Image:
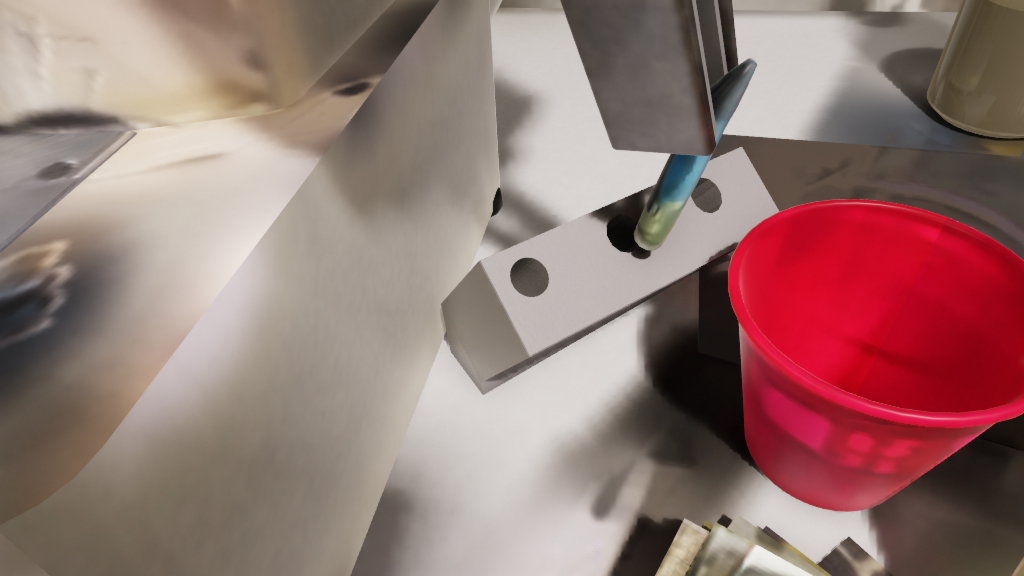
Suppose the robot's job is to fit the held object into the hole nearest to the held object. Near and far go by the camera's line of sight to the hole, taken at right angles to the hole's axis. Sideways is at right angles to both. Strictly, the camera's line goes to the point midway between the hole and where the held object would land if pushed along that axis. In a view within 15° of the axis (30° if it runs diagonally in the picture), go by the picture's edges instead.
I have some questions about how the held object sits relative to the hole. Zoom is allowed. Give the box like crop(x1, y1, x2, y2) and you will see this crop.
crop(550, 110, 740, 300)
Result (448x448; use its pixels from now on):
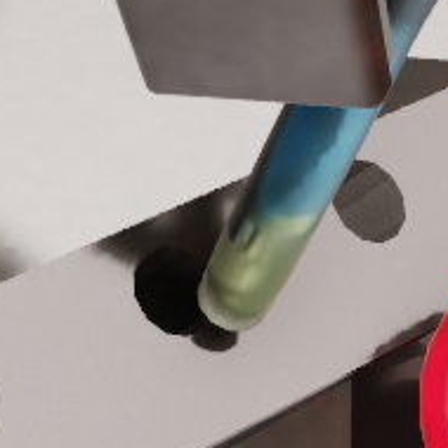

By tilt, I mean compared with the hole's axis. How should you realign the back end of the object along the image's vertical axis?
Tilt it down

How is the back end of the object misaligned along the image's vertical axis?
Tilted up

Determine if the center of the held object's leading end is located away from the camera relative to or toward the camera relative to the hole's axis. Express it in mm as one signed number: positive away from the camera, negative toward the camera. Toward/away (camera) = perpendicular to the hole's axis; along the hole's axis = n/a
+0.2

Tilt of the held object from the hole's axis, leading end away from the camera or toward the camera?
away

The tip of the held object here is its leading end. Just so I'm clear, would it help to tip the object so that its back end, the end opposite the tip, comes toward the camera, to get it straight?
No

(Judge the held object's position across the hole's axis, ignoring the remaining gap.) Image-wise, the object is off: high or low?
Low

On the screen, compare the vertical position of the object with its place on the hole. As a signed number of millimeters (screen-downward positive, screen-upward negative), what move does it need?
-5.4 mm

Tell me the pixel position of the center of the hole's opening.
[175, 290]

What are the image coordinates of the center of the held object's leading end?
[231, 300]

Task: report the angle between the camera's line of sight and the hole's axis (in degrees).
35

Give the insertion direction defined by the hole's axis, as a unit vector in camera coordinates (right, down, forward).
[-0.32, 0.27, 0.91]

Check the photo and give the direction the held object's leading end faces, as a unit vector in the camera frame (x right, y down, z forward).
[-0.11, 0.48, 0.87]

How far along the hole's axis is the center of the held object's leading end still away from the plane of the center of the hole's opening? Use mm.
8.6 mm

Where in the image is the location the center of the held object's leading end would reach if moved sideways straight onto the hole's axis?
[206, 267]

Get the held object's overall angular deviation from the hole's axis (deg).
17
